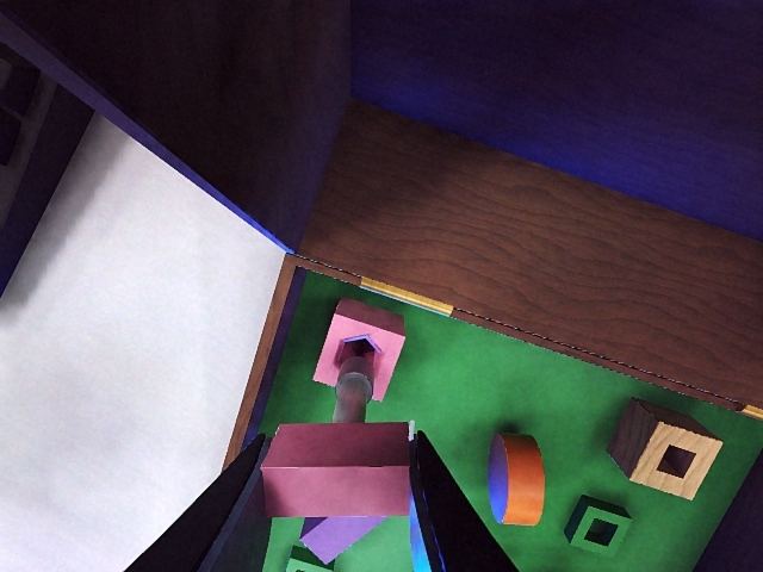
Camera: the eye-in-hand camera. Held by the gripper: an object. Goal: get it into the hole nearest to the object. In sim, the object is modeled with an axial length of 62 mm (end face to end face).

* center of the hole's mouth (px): (358, 359)
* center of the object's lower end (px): (357, 372)
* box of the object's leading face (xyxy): [339, 356, 374, 388]
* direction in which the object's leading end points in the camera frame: [0.02, -0.21, 0.98]
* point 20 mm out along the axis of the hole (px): (354, 382)
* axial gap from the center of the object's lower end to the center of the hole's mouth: 12 mm
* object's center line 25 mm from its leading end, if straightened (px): (350, 408)
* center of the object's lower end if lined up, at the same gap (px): (356, 372)
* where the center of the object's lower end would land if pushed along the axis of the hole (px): (359, 359)
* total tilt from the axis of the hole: 1 deg
